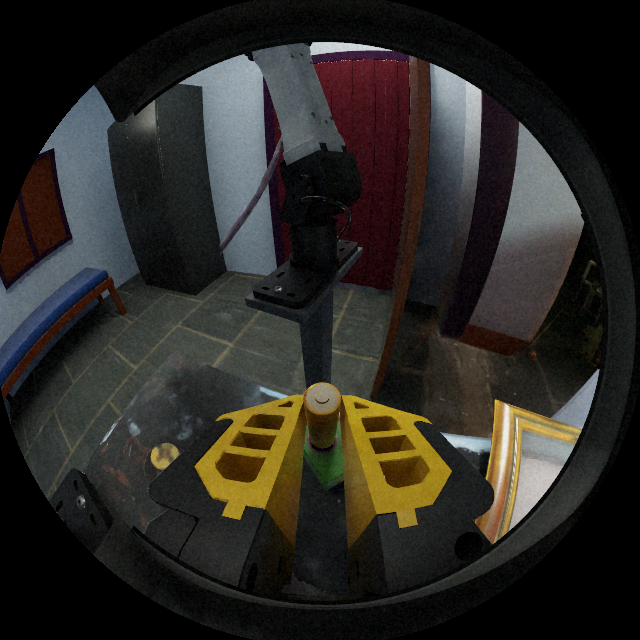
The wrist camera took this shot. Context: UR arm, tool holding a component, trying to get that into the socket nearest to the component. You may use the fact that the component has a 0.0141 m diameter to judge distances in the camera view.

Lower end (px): x=322, y=436
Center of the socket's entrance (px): x=322, y=439
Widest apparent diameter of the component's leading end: 25 px
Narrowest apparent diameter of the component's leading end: 23 px
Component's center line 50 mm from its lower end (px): x=322, y=396
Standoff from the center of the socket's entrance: 4.1 mm
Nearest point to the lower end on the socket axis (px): x=322, y=436

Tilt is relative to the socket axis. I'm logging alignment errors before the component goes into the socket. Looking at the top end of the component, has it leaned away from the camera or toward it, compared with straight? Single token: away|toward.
toward

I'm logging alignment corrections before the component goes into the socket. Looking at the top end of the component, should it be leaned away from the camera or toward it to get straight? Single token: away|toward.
away
